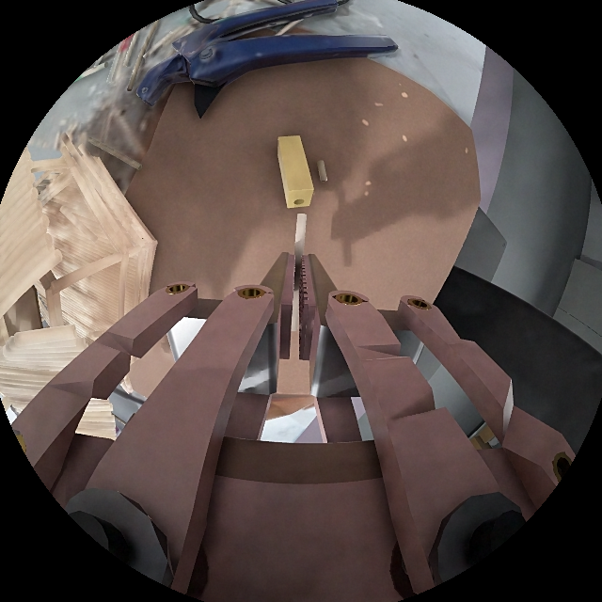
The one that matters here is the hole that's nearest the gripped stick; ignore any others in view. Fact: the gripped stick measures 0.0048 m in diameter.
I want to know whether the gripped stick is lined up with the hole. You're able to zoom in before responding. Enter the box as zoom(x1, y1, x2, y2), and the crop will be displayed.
zoom(260, 190, 360, 290)
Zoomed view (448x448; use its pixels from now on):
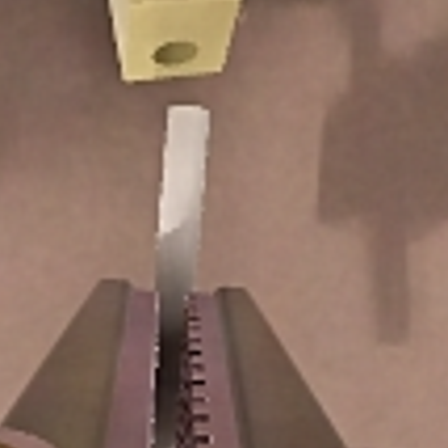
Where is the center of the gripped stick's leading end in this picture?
x=188, y=110
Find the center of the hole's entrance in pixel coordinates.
x=175, y=53
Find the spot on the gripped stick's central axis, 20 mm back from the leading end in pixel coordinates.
x=175, y=276
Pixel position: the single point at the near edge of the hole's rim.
x=173, y=41
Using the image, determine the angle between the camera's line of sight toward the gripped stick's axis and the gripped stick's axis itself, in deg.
75°
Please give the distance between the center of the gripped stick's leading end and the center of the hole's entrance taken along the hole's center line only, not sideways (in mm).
8.1 mm
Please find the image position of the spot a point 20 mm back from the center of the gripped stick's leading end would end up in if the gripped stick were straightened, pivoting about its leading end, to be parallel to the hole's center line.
x=219, y=267
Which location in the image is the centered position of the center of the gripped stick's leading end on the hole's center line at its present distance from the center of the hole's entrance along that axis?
x=187, y=110
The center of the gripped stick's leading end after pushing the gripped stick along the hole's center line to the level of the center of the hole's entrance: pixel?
x=177, y=53
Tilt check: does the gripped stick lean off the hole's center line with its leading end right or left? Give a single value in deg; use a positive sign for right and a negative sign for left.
15
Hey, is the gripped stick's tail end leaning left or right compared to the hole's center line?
left
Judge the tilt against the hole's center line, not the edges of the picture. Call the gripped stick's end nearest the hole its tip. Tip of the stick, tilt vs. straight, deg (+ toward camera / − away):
11°
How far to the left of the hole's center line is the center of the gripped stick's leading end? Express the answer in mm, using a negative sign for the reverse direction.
-0.2
